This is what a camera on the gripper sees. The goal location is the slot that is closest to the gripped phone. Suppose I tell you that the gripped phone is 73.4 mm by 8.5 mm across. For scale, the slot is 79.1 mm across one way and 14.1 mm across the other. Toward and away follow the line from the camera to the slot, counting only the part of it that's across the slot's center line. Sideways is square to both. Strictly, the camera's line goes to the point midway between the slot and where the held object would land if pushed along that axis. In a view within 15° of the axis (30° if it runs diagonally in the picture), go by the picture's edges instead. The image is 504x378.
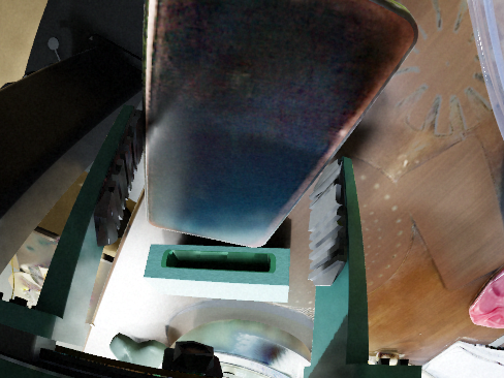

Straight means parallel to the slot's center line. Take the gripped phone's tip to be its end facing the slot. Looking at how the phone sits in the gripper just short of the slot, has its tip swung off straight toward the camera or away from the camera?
Its tip has swung 12° away from the camera.

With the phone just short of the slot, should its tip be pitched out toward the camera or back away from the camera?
Out toward the camera

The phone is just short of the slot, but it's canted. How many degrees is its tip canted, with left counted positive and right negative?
+17°
